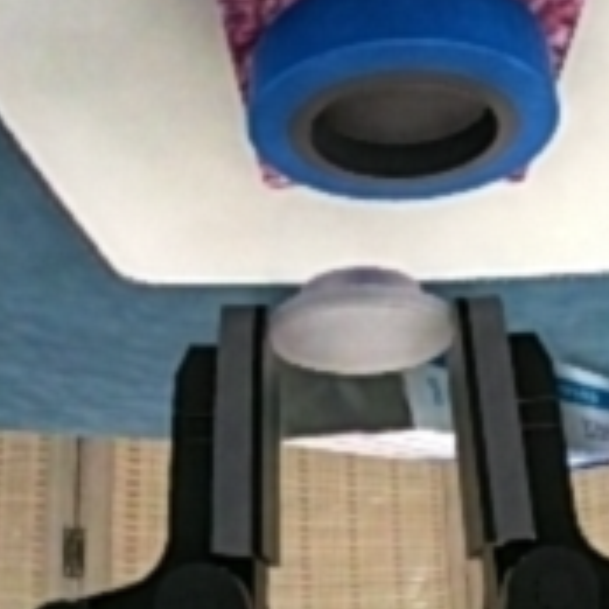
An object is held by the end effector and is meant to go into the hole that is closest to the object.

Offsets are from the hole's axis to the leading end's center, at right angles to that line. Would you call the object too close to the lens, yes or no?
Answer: No

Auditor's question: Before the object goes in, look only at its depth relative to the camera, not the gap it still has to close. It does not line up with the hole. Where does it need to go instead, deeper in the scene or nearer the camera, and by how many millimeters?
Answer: Nearer the camera, 10 mm

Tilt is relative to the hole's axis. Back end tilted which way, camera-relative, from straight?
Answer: Toward the camera.

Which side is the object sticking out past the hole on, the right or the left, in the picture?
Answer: left
